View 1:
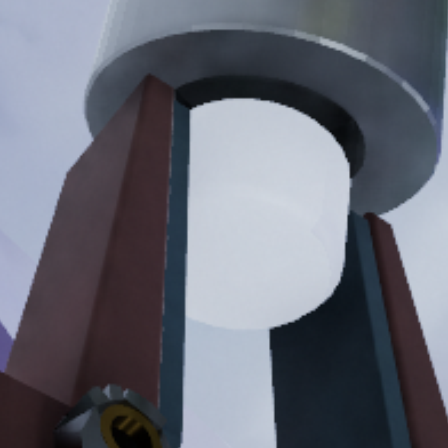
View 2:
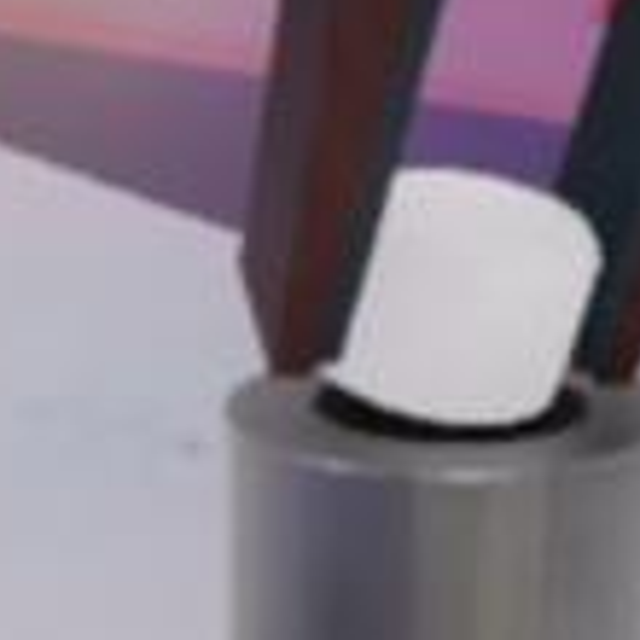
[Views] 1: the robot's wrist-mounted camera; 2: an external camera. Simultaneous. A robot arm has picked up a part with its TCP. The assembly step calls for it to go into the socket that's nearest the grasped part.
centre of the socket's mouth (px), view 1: (258, 141)
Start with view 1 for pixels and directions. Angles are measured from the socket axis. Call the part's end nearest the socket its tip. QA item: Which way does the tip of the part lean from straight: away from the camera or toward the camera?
The tip leans 15° away from the camera.
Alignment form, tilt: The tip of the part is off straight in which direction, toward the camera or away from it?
The tip is off straight by 15° away from the camera.
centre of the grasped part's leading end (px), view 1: (250, 174)
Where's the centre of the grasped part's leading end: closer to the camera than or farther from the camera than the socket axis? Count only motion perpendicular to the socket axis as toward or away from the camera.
farther
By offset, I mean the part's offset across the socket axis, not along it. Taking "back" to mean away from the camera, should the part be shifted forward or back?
forward
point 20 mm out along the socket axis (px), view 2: (454, 225)
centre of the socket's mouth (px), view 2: (450, 402)
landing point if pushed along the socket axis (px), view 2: (432, 396)
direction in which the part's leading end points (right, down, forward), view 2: [-0.16, 0.95, 0.27]
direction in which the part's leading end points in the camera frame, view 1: [0.14, -0.64, 0.75]
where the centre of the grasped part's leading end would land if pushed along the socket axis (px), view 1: (254, 151)
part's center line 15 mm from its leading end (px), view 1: (238, 253)
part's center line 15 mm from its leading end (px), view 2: (461, 241)
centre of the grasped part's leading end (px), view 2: (433, 363)
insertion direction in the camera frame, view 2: [0.01, 1.00, 0.09]
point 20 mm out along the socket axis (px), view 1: (238, 267)
